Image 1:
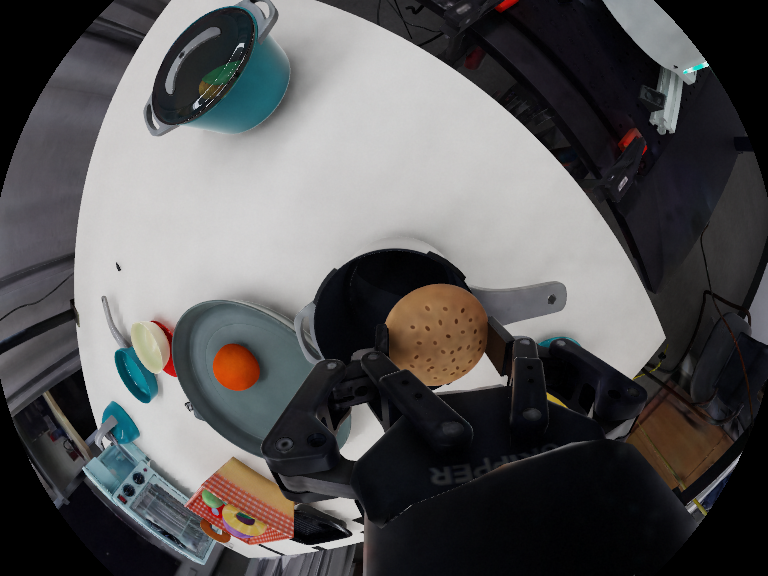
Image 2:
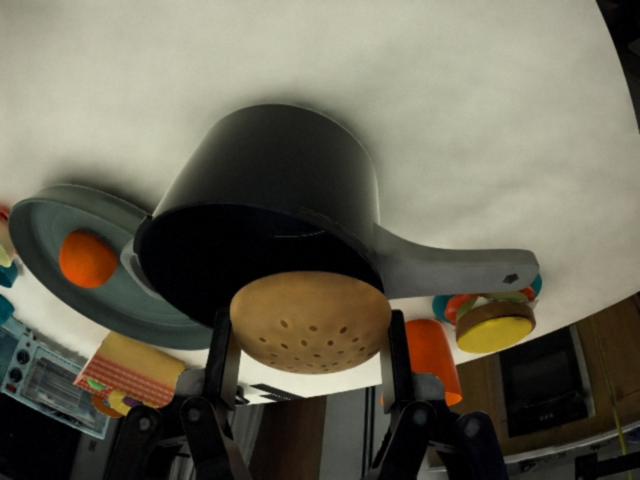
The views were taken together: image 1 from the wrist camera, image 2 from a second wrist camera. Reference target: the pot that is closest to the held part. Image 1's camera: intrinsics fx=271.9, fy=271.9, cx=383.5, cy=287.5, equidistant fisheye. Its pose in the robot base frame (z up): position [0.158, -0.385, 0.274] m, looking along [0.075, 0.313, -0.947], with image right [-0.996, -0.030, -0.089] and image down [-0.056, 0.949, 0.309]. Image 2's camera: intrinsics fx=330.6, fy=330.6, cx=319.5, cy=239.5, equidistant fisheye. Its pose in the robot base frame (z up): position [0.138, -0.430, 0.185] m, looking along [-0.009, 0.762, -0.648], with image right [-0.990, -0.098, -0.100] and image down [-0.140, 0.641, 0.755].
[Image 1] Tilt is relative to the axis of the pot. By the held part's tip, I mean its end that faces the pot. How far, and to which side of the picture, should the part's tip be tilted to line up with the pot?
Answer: 4° to the right

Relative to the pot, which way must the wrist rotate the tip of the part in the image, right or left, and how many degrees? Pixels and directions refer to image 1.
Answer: Right, 4 degrees

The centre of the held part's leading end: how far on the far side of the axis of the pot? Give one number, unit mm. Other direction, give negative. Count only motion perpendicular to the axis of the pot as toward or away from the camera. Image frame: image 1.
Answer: -2.5
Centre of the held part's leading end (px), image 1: x=435, y=334
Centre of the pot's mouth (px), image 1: x=395, y=332
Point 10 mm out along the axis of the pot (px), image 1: x=394, y=340
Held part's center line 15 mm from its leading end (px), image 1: x=439, y=346
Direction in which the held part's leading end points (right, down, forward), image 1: [0.02, -0.30, 0.95]
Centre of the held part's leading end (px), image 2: x=310, y=316
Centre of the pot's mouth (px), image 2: x=255, y=294
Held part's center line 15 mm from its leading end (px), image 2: x=308, y=349
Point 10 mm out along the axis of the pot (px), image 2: x=250, y=313
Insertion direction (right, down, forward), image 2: [0.10, -0.76, 0.65]
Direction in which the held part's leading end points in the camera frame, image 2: [0.03, -0.76, 0.65]
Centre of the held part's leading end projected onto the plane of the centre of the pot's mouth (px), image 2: x=313, y=296
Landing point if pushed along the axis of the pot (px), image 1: x=434, y=328
